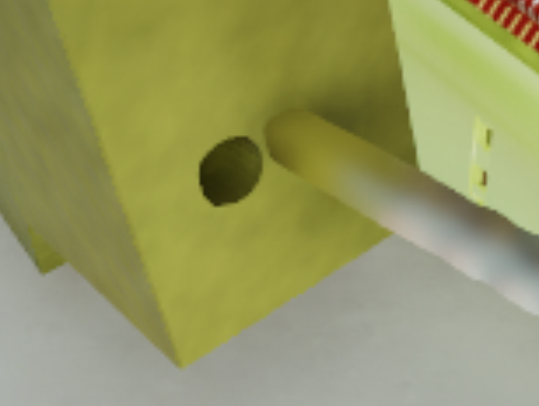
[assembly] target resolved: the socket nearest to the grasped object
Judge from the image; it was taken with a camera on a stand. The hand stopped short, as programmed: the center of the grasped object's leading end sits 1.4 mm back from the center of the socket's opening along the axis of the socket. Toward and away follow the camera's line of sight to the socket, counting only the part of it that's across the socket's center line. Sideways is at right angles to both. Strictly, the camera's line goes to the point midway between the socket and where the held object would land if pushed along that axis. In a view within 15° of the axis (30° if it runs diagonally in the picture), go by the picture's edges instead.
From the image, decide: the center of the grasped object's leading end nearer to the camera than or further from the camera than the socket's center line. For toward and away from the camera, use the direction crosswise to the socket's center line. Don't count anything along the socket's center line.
further

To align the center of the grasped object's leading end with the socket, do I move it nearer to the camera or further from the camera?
nearer

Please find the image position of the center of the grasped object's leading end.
[283, 131]

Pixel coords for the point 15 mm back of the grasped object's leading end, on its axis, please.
[372, 182]

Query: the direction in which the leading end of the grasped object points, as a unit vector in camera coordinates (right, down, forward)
[-0.67, -0.29, 0.69]

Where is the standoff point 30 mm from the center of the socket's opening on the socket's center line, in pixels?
[421, 293]

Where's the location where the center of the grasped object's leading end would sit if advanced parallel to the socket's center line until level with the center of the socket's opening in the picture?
[275, 127]

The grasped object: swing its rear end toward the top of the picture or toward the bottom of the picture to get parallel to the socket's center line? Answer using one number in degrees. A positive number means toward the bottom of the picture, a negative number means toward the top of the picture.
0

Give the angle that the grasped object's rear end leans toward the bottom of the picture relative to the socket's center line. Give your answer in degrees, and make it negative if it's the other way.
0

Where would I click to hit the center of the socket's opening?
[230, 171]

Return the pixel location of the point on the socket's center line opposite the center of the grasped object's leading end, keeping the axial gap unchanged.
[237, 176]

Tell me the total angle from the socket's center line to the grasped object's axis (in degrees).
1
